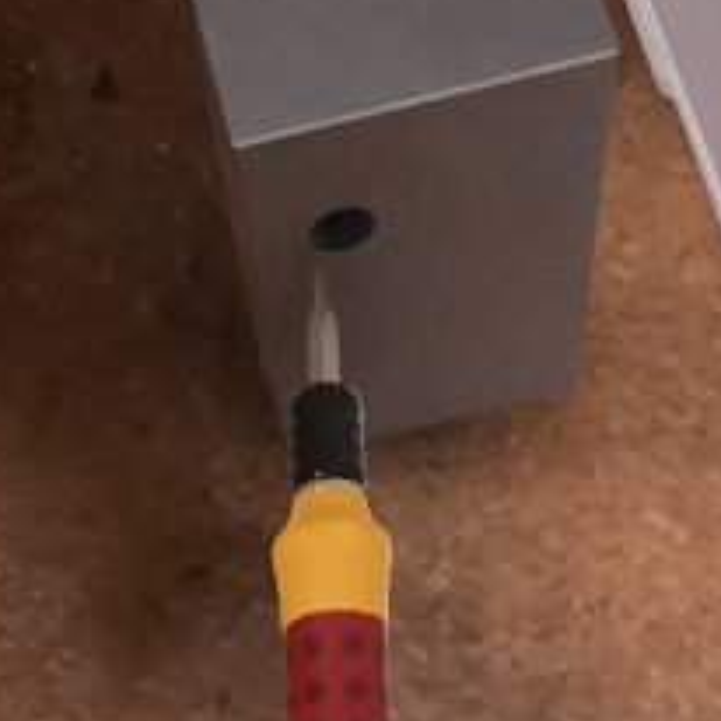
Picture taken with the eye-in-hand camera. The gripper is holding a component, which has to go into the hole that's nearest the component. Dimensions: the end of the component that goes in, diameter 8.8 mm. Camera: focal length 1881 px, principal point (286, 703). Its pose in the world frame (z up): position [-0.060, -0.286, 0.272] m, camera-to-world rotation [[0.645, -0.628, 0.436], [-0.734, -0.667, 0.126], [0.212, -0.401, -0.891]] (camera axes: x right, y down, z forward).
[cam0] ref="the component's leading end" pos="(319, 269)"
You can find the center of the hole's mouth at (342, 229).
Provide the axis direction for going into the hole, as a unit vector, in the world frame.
[0.58, 0.81, 0.00]
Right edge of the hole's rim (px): (376, 219)
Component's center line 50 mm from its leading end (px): (333, 596)
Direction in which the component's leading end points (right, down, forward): [-0.03, -0.94, 0.35]
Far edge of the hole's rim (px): (347, 249)
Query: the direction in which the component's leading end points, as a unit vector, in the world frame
[0.72, 0.69, 0.06]
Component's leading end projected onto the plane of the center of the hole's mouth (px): (310, 236)
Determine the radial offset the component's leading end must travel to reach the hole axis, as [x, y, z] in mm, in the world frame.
[3.7, -2.6, 1.0]
